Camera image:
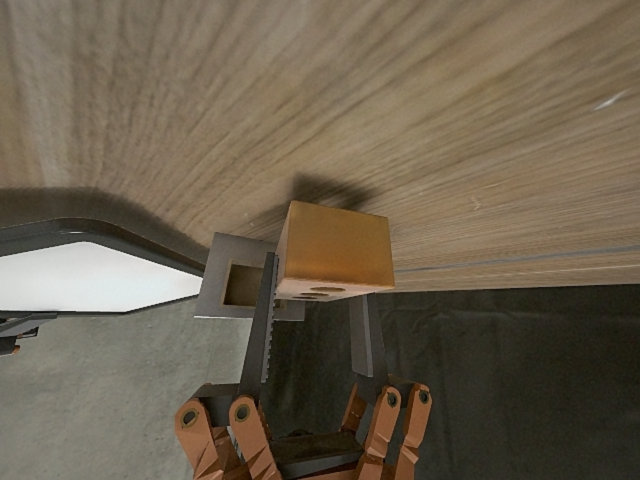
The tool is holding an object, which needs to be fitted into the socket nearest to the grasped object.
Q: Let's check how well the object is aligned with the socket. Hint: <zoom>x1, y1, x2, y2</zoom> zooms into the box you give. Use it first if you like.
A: <zoom>180, 130, 430, 380</zoom>
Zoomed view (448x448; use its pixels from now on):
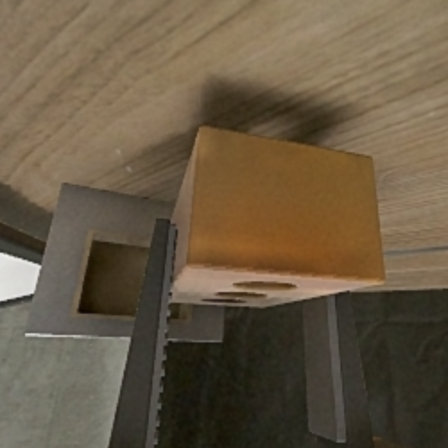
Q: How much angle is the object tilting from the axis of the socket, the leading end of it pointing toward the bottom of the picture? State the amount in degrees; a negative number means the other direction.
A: 1
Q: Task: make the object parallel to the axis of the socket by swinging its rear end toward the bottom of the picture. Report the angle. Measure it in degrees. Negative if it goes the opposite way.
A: 1
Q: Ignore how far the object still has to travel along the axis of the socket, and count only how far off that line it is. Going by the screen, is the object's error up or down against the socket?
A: The error is up on the screen.
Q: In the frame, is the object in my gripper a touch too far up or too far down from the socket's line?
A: up
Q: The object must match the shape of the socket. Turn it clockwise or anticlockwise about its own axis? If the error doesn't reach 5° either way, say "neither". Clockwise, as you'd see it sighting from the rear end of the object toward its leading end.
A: neither
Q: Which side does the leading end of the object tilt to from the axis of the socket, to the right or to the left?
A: Right
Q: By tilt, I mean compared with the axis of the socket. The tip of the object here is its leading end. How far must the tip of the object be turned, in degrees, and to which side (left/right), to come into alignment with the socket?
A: 8 degrees, left
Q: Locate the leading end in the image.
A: x=216, y=266
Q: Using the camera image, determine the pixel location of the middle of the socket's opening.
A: x=140, y=277
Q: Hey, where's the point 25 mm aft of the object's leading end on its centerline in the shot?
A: x=227, y=257
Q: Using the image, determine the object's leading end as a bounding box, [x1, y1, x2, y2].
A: [159, 226, 265, 307]
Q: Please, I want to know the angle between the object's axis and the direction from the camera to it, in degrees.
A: 15°
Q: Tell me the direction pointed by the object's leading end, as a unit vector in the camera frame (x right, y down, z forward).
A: [-0.29, 0.34, 0.90]
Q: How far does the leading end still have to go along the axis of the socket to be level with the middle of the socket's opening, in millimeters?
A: Can't tell exactly from nearly end-on: about 28 to 50 mm. A side view would settle it.
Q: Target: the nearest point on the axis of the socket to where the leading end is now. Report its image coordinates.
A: x=151, y=269
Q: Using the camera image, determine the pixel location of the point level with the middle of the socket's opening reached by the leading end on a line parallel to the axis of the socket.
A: x=197, y=274
